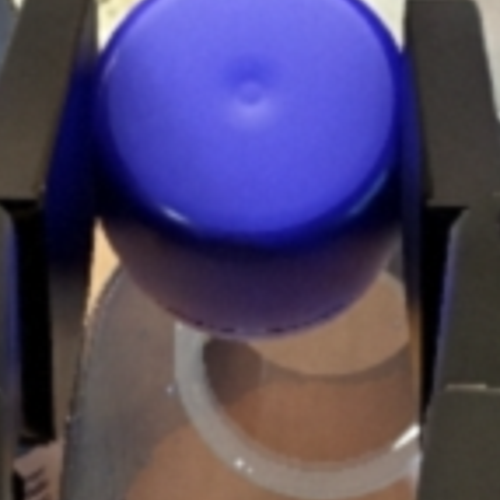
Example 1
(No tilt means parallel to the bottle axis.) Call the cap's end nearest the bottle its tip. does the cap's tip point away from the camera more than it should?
yes
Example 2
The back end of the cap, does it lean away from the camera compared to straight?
No
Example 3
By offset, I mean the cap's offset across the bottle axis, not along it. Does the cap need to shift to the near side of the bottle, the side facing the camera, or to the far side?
far
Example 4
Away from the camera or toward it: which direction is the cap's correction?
Away from the camera.
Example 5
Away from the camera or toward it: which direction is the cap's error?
Toward the camera.
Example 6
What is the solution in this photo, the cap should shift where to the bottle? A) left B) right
B
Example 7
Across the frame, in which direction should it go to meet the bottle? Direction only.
right
